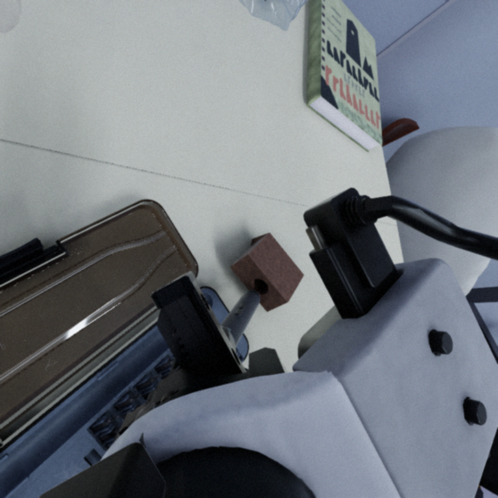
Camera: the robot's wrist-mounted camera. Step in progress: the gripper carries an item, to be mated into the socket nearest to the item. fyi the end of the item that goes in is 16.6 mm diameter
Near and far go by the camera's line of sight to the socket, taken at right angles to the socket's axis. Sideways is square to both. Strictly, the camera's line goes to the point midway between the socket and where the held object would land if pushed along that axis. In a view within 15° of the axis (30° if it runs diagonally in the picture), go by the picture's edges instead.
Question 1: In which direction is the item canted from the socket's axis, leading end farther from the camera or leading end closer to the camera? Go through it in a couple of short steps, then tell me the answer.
If it were straight, the item would be seen about 45° from end-on
It's seen about 24° from end-on
Its rear end leans 45 - 24 = 21° closer to the camera, so its leading end points farther from the camera
Final answer: Farther
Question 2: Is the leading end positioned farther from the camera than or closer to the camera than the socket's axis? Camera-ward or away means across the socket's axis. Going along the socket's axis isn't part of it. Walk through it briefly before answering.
Leading end at [256, 290], socket at [259, 286]
Gap along the axis ≈ 1.9 mm
Pushed straight in, it lands at [257, 289]
Its miss has a component of 3.4 px farther from the camera
Scale that way ≈ 0.76 px/mm
Offset = 3.4 / 0.76 = 4.5 mm
Final answer: Farther
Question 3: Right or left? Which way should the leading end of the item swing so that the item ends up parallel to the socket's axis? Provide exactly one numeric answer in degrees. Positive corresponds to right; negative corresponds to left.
2
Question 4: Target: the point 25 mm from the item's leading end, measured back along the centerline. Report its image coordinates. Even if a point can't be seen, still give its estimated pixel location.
[250, 300]
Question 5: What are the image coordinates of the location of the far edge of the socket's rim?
[255, 292]
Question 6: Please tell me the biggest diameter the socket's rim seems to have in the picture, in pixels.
19
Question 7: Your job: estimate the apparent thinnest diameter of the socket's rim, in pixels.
14
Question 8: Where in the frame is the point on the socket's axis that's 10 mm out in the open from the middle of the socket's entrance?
[255, 292]
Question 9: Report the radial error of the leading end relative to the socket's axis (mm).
4.5
